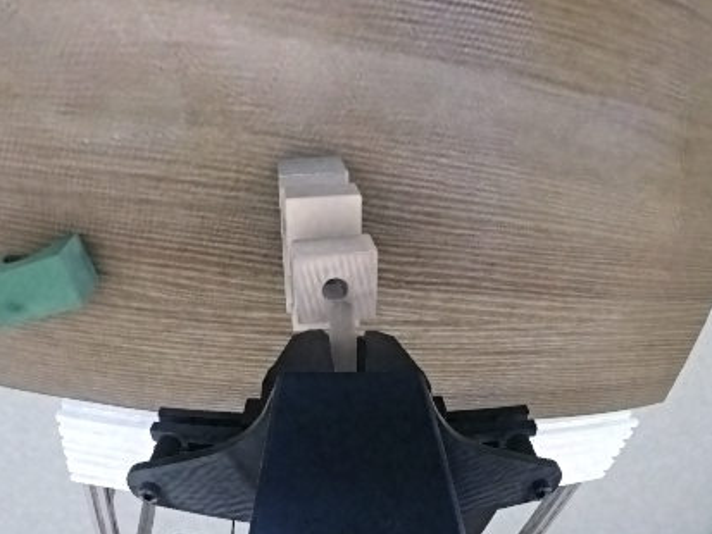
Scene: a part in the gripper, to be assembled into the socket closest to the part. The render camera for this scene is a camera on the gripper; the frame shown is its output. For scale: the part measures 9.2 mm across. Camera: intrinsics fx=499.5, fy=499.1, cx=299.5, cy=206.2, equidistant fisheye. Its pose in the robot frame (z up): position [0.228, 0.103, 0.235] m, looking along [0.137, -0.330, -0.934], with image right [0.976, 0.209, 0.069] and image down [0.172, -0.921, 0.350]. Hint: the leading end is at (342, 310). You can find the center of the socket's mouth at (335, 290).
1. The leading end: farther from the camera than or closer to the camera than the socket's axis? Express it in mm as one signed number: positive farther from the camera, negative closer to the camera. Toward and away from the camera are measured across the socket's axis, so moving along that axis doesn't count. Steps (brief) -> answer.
Leading end at (342, 310), socket at (335, 290)
Gap along the axis ≈ 1.2 mm
Pushed straight in, it lands at (341, 309)
Its miss has a component of 19.8 px farther from the camera
Scale that way ≈ 2.26 px/mm
Offset = 19.8 / 2.26 = 8.8 mm
Final answer: 8.8
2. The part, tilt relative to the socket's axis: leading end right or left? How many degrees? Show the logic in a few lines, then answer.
Leading end at (342, 310)
30 mm back along its center line: (343, 361)
If it were straight, that would be at (355, 359)
The difference has a component of 11.5 px left
At about 3.1 px/mm, that's 11.5 / 3.1 = 3.7 mm
Its tail end leans asin(3.7 / 30) = 7° that way, so its leading end points right
Final answer: Right, 7 deg
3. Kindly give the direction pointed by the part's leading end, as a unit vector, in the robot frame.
[0.12, 0.04, -0.99]
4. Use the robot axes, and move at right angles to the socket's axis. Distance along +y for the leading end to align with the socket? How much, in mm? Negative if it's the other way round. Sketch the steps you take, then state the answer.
Move right ≈ -0.5 mm, along [0.89, 0.45, 0.00]
Move farther from the camera ≈ -8.8 mm, along [0.45, -0.89, 0.00]
y: -0.5 × 0.45 + -8.8 × -0.89 = 7.6 mm
Final answer: 7.6
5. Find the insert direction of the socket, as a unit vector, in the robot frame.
[0.00, 0.00, -1.00]
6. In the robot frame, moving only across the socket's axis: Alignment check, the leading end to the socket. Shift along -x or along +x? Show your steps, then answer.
Move right ≈ -0.5 mm, along [0.89, 0.45, 0.00]
Move farther from the camera ≈ -8.8 mm, along [0.45, -0.89, 0.00]
x: -0.5 × 0.89 + -8.8 × 0.45 = -4.4 mm
Final answer: -x
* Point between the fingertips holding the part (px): (343, 356)
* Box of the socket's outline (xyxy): [322, 278, 348, 301]
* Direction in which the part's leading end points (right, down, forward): [0.06, -0.36, 0.93]
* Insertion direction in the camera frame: [-0.07, -0.35, 0.93]
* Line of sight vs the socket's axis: 31 deg
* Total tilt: 7 deg
